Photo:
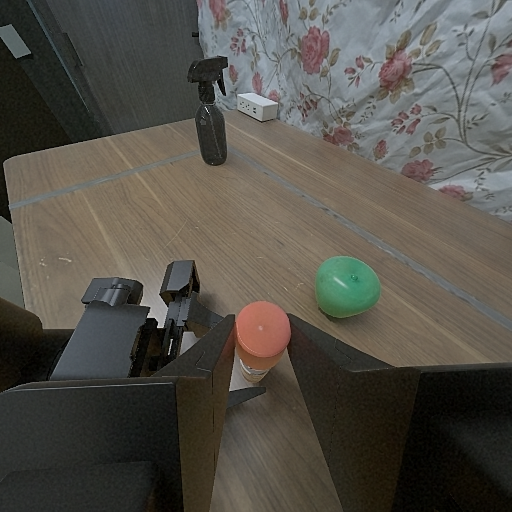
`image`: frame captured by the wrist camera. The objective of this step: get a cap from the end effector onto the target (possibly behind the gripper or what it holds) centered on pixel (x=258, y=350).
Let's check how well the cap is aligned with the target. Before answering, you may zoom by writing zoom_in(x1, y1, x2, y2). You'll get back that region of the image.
zoom_in(210, 290, 310, 390)
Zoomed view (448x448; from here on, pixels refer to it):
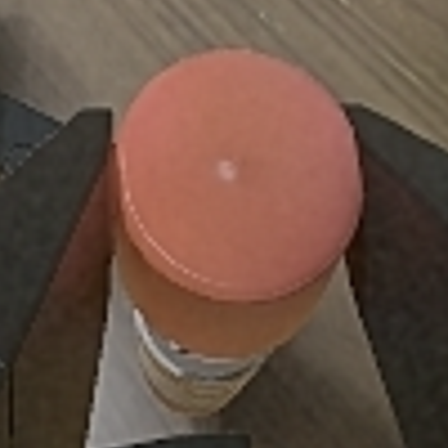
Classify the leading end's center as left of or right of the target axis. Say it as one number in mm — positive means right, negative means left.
-0.8
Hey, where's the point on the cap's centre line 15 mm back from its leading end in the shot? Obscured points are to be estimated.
(232, 194)
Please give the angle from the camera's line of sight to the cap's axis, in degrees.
18
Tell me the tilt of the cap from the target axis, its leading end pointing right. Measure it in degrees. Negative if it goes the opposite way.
0
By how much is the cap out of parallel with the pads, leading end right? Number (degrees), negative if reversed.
1
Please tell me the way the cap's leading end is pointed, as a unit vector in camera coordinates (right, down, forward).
[-0.05, 0.67, 0.74]
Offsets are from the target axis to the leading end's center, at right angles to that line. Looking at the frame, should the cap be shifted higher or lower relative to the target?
Higher
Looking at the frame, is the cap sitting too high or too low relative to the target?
Too low
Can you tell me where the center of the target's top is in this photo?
(216, 272)
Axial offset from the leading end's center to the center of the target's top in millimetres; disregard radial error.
Can't tell exactly when looking along the axis: roughly 26 to 42 mm. A side view would help.
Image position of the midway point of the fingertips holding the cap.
(203, 149)
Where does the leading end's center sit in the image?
(223, 236)
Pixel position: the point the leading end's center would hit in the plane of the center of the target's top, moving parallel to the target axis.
(211, 282)
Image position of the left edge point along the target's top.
(137, 271)
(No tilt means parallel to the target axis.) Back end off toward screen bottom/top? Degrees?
Toward screen top, 5°
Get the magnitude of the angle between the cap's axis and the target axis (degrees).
5
